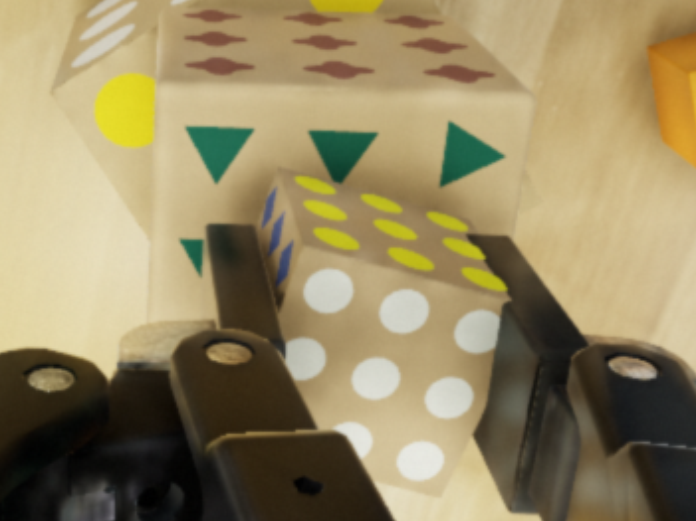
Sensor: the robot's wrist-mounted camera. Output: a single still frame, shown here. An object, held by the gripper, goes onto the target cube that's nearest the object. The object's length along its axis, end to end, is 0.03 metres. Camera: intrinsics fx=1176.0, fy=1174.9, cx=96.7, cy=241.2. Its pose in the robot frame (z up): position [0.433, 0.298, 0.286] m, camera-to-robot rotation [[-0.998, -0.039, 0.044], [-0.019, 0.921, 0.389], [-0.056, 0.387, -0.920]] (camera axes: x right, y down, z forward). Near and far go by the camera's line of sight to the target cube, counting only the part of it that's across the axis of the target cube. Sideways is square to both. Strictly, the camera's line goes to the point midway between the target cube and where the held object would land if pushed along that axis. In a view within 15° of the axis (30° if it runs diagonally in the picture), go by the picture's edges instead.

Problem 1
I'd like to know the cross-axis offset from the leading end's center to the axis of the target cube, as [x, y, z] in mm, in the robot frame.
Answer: [1.3, -2.1, 0.0]
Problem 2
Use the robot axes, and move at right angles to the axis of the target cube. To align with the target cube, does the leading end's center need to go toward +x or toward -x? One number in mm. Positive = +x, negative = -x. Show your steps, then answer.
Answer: Move to the right ≈ -0.5 mm, along [-0.93, -0.36, 0.00]
Move away from the viewer ≈ -2.5 mm, along [-0.36, 0.93, 0.00]
x: -0.5 × -0.93 + -2.5 × -0.36 = 1.4 mm
Answer: 1.4
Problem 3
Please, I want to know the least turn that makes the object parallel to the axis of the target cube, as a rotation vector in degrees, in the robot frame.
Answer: [0, 1, 0]
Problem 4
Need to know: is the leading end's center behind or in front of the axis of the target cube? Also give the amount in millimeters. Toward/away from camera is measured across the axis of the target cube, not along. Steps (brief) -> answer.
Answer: Leading end at (338, 280), target cube at (329, 262)
Gap along the axis ≈ 1.9 mm
Pushed straight on, it lands at (337, 275)
Its miss has a component of 14.8 px away from the viewer
Scale that way ≈ 6.04 px/mm
Offset = 14.8 / 6.04 = 2.5 mm
Answer: behind, 2.5 mm
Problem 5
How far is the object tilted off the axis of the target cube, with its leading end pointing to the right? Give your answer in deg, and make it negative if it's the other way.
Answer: -1
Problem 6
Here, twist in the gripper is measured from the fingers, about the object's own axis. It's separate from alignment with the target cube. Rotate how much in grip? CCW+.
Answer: +14°
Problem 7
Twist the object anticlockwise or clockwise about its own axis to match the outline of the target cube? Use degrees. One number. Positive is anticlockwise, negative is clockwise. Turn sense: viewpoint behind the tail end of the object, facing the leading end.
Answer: 14
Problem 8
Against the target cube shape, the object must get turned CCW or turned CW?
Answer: CCW
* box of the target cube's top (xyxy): [144, 82, 541, 424]
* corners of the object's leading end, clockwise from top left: (276, 164), (470, 218), (396, 388), (214, 340)
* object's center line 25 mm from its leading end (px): (368, 361)
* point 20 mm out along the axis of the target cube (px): (348, 322)
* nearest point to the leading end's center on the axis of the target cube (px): (331, 267)
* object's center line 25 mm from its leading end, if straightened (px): (364, 361)
